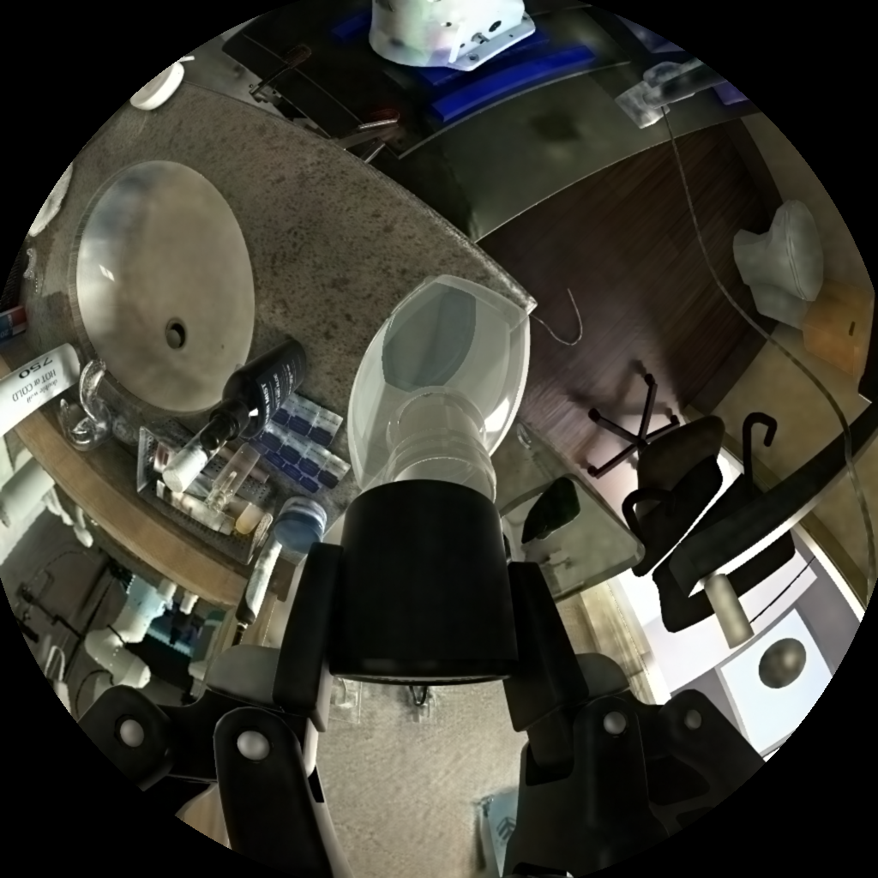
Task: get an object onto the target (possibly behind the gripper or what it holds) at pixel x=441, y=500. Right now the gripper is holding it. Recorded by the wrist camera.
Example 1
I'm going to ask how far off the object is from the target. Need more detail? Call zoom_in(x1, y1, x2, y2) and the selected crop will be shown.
zoom_in(150, 360, 600, 810)
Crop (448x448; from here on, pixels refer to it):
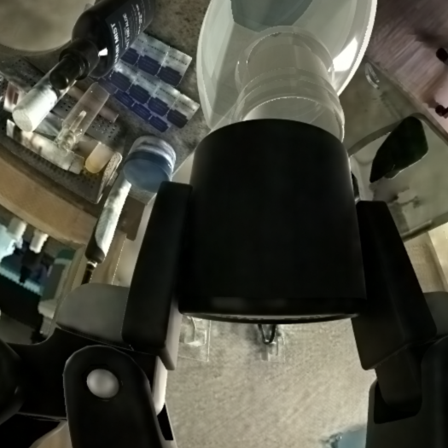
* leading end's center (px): (271, 165)
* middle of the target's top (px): (289, 140)
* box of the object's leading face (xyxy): [194, 117, 347, 197]
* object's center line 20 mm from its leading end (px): (270, 235)
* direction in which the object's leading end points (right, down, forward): [-0.02, -0.68, 0.73]
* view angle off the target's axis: 42 degrees
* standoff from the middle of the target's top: 13.5 mm
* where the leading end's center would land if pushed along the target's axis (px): (270, 133)
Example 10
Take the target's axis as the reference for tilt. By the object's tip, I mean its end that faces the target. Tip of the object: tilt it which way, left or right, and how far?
2° to the left
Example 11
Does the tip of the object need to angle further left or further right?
Further left
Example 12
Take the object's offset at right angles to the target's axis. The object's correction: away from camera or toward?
Away from the camera.
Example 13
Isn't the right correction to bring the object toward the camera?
No
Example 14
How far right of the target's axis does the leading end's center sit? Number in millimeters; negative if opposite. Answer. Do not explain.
-5.8
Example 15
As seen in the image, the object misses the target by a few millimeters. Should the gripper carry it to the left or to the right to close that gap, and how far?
To the right, 5.8 mm
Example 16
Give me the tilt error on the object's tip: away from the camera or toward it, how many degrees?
Toward the camera, 12°
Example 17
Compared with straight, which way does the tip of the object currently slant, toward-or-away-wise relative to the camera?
Toward the camera
